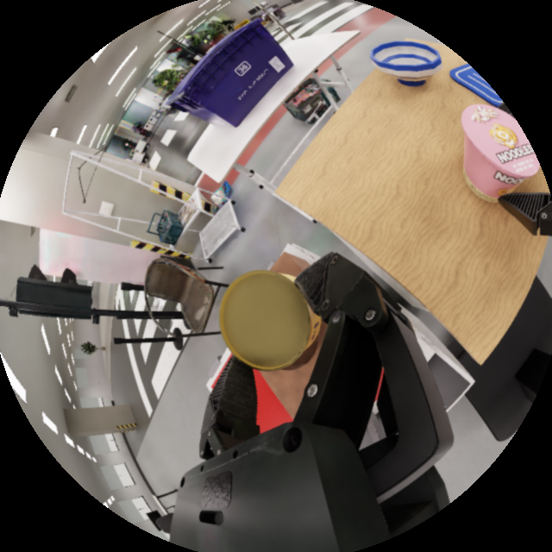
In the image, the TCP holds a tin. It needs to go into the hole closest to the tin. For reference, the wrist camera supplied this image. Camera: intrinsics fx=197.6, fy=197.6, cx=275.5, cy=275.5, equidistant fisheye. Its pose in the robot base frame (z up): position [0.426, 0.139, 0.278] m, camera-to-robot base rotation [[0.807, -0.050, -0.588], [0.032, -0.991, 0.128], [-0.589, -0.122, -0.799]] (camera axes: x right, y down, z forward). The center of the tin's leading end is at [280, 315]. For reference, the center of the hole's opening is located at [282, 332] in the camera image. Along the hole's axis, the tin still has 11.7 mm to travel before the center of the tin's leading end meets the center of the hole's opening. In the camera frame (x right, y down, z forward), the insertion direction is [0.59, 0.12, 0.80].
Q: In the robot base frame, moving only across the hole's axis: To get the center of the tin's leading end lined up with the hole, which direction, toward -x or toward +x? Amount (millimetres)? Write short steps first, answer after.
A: Move toward the bottom of the picture ≈ 15.7 mm, along [0.20, -0.98, 0.00]
Move further from the camera ≈ 8.6 mm, along [-0.98, -0.20, 0.00]
x: 15.7 × 0.2 + 8.6 × -0.98 = -5.3 mm
Final answer: 5.3 mm -x
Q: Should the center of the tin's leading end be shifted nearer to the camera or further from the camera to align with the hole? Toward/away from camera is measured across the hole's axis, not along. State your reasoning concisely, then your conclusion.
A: Leading end at [280, 315], hole at [282, 332]
Gap along the axis ≈ 11.7 mm
Pushed straight in, it lands at [287, 315]
Its miss has a component of 7.6 px nearer to the camera
Scale that way ≈ 0.88 px/mm
Offset = 7.6 / 0.88 = 8.6 mm
Final answer: Further
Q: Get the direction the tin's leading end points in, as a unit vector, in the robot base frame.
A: [-0.21, 0.06, -0.97]
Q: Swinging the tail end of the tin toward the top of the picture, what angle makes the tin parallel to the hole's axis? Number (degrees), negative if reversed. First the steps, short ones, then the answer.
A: Leading end at [280, 315]
30 mm back along its center line: [265, 320]
If it were straight, that would be at [258, 317]
The difference has a component of 4.1 px toward the bottom of the picture
At about 1.31 px/mm, that's 4.1 / 1.31 = 3.1 mm
Its tail end leans asin(3.1 / 30) = 6° that way, so its leading end points toward the top of the picture
Final answer: 6
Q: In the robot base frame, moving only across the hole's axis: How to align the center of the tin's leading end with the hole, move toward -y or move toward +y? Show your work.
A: Move toward the bottom of the picture ≈ 15.7 mm, along [0.20, -0.98, 0.00]
Move further from the camera ≈ 8.6 mm, along [-0.98, -0.20, 0.00]
y: 15.7 × -0.98 + 8.6 × -0.2 = -17.1 mm
Final answer: -y
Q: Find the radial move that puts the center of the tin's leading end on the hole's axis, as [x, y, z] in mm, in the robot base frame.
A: [-5.3, -17.2, 0.0]
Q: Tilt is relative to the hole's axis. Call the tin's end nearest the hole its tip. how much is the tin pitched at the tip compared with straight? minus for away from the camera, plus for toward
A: -11°
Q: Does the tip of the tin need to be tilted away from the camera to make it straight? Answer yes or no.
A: no
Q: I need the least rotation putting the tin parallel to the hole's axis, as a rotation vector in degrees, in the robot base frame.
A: [-4, -12, 0]
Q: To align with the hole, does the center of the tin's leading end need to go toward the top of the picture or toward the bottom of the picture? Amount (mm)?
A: 15.7 mm down
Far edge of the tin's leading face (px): [246, 321]
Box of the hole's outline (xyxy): [253, 293, 319, 370]
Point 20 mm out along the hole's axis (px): [269, 335]
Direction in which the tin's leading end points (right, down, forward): [0.40, 0.07, 0.91]
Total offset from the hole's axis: 17.9 mm
